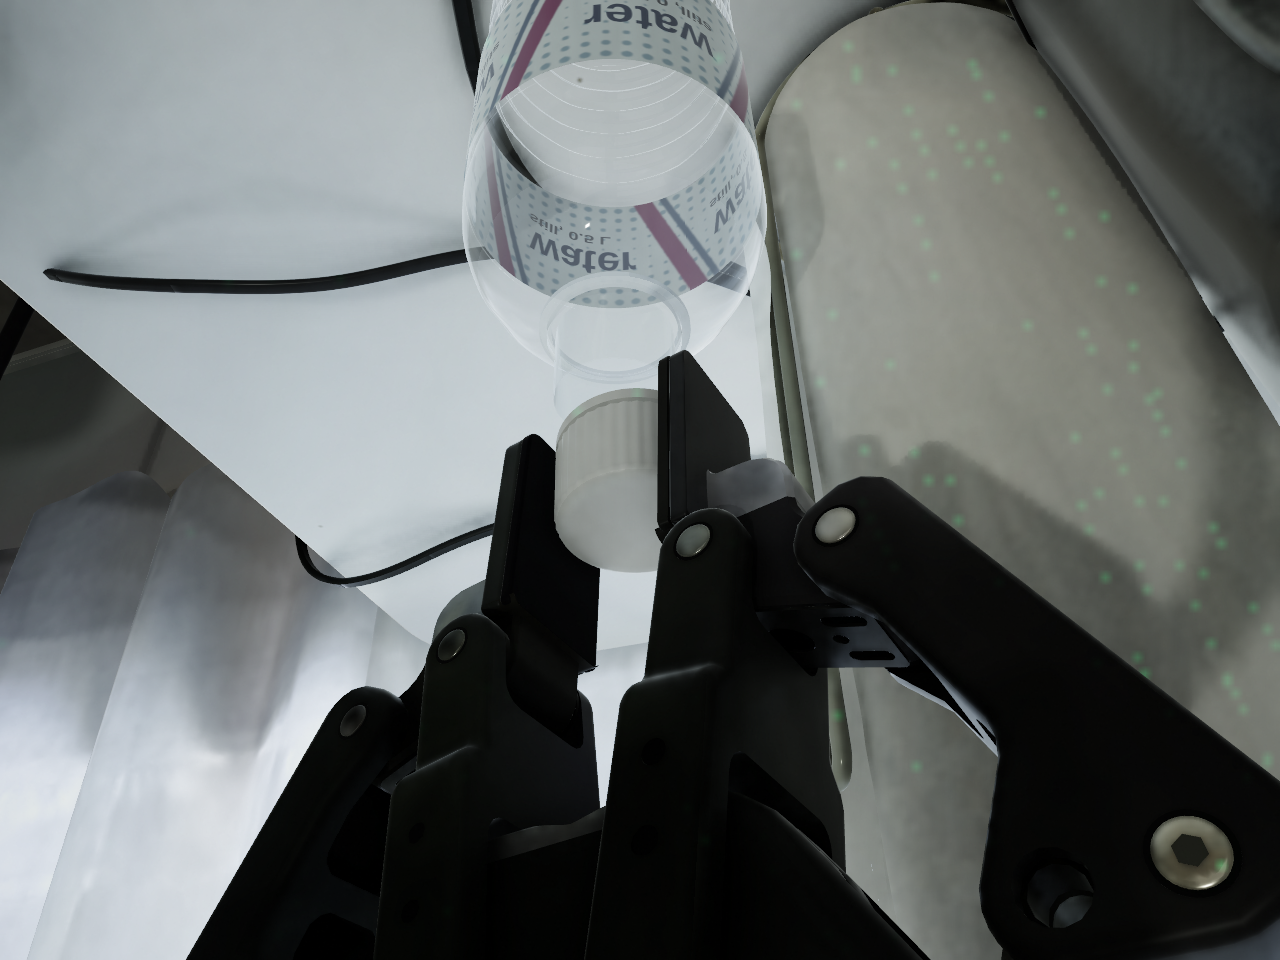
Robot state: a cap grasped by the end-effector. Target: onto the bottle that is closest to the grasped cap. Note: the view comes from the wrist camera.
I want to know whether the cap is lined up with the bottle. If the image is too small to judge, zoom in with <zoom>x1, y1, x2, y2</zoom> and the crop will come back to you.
<zoom>490, 280, 790, 580</zoom>
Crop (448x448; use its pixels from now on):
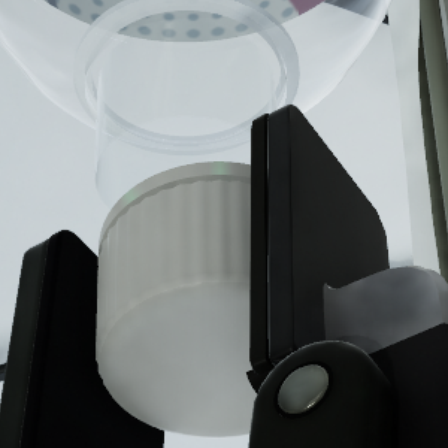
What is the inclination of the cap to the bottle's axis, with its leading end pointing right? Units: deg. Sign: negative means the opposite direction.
-0.3
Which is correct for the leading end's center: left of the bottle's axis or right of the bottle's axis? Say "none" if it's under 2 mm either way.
Right
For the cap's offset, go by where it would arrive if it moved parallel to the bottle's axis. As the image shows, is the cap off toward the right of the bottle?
Yes
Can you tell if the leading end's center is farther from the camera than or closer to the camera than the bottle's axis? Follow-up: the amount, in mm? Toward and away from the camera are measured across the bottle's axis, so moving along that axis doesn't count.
2.4 mm farther
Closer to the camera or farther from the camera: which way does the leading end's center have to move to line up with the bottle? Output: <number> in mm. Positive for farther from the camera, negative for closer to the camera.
-2.4
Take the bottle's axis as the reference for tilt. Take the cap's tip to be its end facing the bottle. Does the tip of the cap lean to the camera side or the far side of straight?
It leans to the far side, by 7.2°.
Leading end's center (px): x=216, y=249
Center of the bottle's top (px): x=186, y=180
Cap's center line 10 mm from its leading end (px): x=218, y=312
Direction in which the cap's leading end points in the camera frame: [-0.03, -0.73, 0.69]
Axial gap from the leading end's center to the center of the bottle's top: 8.7 mm
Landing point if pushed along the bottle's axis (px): x=214, y=193
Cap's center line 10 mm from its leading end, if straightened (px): x=217, y=319
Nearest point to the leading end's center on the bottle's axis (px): x=186, y=237
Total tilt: 7.2°
